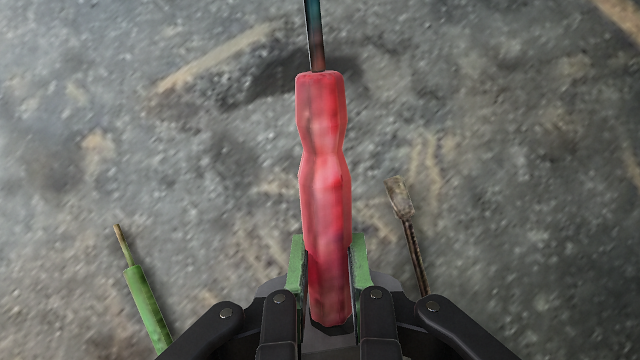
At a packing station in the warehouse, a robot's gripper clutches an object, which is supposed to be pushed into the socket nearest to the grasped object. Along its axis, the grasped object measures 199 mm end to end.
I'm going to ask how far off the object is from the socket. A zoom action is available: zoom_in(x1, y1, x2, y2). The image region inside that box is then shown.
zoom_in(210, 110, 460, 360)
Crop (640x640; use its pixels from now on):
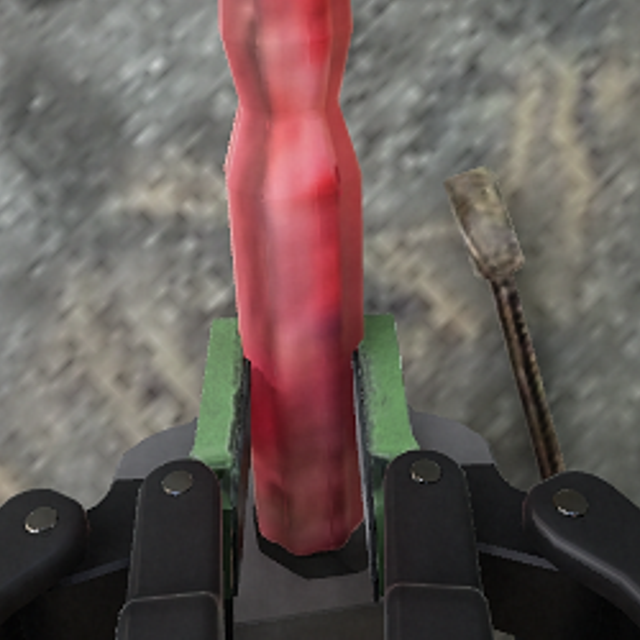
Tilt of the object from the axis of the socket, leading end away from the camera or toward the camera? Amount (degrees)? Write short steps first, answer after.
If it were straight, the object would be seen about 42° from end-on
It's seen about 43° from end-on
Its rear end leans 43 - 42 = 1° away from the camera, so its leading end points toward the camera
=> 1° toward
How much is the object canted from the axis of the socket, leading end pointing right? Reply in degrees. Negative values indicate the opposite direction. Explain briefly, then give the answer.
Leading end at (310, 515)
50 mm back along its center line: (297, 319)
If it were straight, that would be at (314, 321)
The difference has a component of 16.8 px left
At about 5.36 px/mm, that's 16.8 / 5.36 = 3.1 mm
Its rear end leans asin(3.1 / 50) = 4° that way, so its leading end points right
=> 4
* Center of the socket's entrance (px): (320, 519)
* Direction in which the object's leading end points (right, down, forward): [0.06, 0.91, 0.41]
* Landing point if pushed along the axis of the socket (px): (310, 522)
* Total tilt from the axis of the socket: 4°
